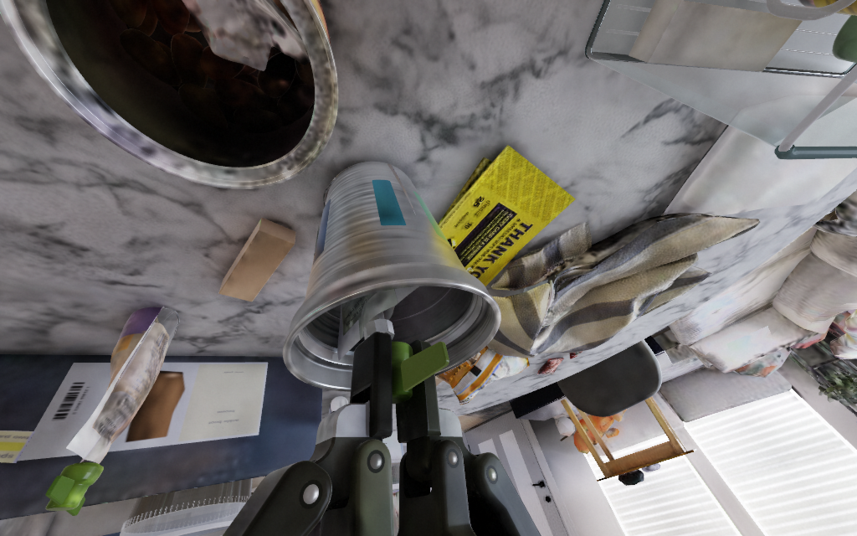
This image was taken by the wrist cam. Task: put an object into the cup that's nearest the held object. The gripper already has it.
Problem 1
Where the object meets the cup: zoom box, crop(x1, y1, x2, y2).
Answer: crop(160, 126, 570, 536)
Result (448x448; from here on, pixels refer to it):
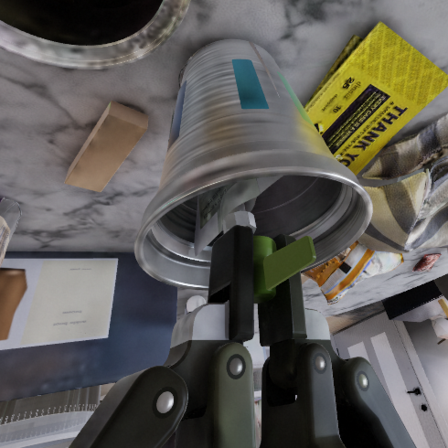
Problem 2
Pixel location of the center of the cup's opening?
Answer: (263, 242)
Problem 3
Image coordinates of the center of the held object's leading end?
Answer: (253, 242)
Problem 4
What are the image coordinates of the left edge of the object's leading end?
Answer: (231, 246)
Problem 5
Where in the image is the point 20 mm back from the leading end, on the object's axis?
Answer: (258, 293)
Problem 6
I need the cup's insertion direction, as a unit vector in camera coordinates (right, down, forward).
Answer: [-0.23, -0.72, 0.65]
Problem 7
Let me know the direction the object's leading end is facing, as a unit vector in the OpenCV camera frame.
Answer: [-0.17, -0.76, 0.63]
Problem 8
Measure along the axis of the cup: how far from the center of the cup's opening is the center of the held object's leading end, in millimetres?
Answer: 2.1 mm
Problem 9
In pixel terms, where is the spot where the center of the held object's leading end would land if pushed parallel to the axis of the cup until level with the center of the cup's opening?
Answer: (252, 238)
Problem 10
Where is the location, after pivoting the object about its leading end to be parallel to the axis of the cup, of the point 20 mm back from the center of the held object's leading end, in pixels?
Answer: (261, 292)
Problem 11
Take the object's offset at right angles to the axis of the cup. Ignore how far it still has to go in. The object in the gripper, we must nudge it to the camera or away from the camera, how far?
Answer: Away from the camera, 6.2 mm.
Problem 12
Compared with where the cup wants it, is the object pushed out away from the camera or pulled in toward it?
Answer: Pulled in
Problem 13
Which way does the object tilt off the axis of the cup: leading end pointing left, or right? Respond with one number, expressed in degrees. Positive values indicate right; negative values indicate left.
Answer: 3
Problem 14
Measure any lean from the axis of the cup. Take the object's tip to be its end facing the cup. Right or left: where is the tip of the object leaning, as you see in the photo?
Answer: right
